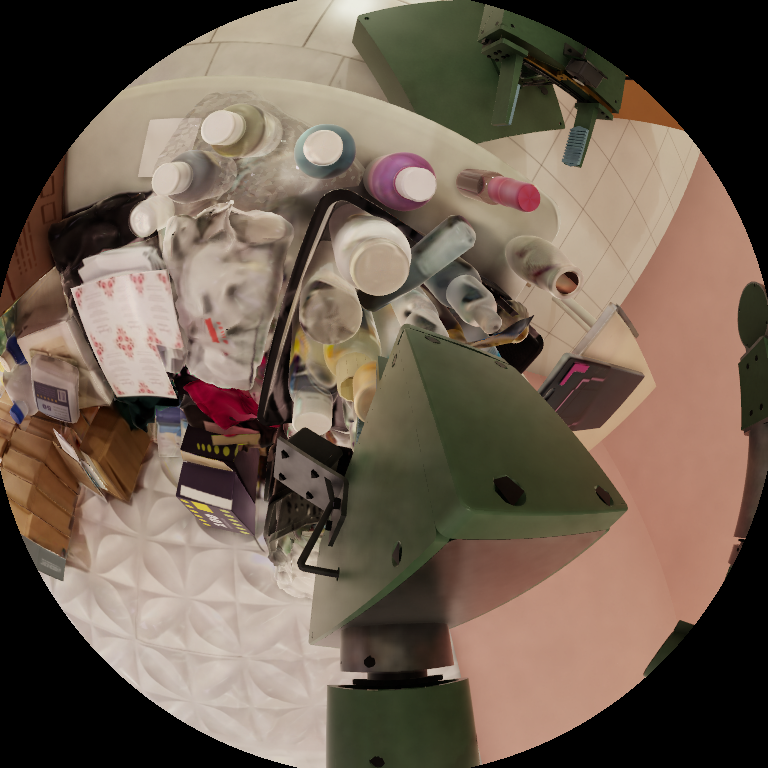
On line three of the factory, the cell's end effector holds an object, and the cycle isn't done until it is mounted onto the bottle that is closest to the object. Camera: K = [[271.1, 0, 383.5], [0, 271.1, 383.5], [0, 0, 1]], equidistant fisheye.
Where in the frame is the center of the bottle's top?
(357, 388)
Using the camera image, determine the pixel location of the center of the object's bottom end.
(377, 382)
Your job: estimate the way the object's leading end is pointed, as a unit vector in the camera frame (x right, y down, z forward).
[-0.13, -0.51, 0.85]
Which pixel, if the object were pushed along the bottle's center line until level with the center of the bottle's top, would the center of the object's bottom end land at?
(375, 374)
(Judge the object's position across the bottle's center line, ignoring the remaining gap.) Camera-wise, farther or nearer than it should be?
Nearer
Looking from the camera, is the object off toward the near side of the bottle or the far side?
Near side
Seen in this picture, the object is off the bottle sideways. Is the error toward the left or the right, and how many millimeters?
Toward the right, 17 mm
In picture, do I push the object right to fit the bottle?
No
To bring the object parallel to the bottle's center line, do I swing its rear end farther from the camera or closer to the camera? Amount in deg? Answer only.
15 degrees farther
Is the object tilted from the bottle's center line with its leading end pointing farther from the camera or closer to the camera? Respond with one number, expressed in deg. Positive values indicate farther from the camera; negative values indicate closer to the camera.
15
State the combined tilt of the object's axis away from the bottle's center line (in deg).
15
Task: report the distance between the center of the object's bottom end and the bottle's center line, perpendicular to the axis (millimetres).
21
